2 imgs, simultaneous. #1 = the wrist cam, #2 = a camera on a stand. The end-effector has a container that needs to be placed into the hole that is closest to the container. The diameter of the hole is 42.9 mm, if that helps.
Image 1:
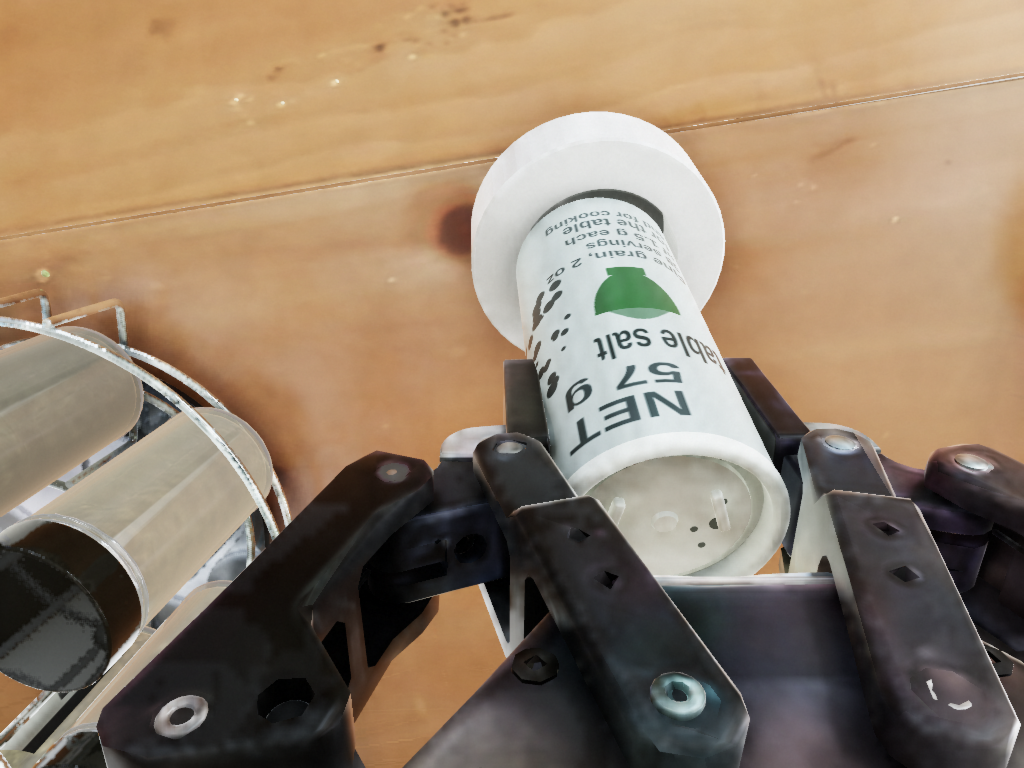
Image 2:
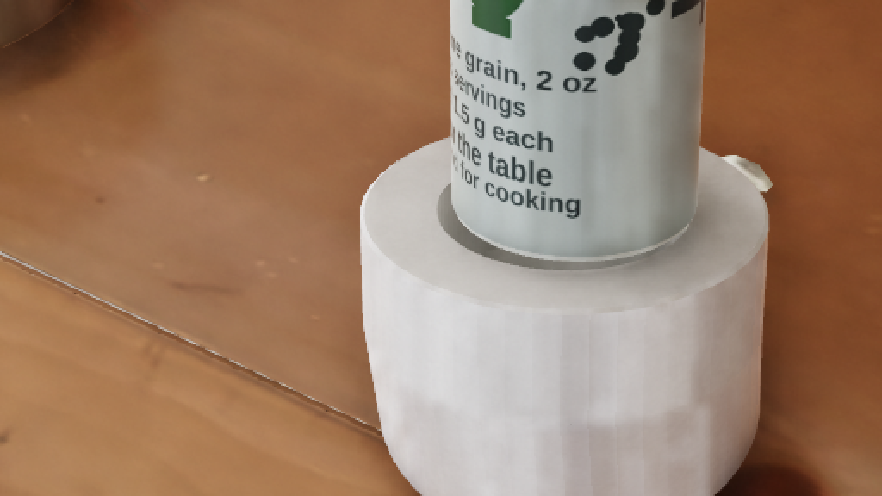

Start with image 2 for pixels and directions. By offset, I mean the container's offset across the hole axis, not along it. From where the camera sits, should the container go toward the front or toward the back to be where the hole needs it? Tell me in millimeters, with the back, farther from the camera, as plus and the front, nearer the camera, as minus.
+1 mm

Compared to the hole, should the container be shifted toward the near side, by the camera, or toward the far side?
Toward the far side, 1 mm.

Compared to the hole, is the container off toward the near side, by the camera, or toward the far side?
Toward the near side, 1 mm.

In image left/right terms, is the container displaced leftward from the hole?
No
